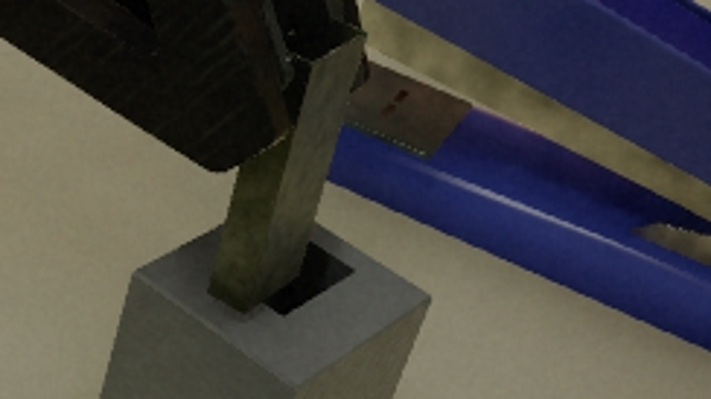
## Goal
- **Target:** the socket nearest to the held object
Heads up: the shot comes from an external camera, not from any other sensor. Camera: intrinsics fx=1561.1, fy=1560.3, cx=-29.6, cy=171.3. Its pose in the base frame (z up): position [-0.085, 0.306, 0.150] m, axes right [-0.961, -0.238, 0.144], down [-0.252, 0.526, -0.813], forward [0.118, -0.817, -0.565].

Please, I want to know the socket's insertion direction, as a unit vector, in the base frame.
[0.00, 0.00, -1.00]

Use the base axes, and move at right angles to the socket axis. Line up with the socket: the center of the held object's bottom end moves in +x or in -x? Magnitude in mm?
-x, 5 mm

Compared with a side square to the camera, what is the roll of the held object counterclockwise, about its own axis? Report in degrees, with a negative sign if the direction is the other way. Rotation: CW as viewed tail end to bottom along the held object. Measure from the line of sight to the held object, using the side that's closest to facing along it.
-24

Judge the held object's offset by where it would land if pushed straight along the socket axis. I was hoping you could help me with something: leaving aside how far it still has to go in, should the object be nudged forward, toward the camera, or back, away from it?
back

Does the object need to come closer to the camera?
No.

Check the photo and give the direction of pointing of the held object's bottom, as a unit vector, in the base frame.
[-0.03, 0.03, -1.00]
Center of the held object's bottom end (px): [253, 284]
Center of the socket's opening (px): [291, 273]
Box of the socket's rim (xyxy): [224, 234, 357, 317]
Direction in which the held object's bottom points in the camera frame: [-0.12, 0.84, 0.54]
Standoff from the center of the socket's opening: 1 mm
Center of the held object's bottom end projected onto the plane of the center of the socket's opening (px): [251, 291]
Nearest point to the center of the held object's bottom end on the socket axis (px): [294, 266]
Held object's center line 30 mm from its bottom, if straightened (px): [320, 75]
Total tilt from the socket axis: 3 degrees
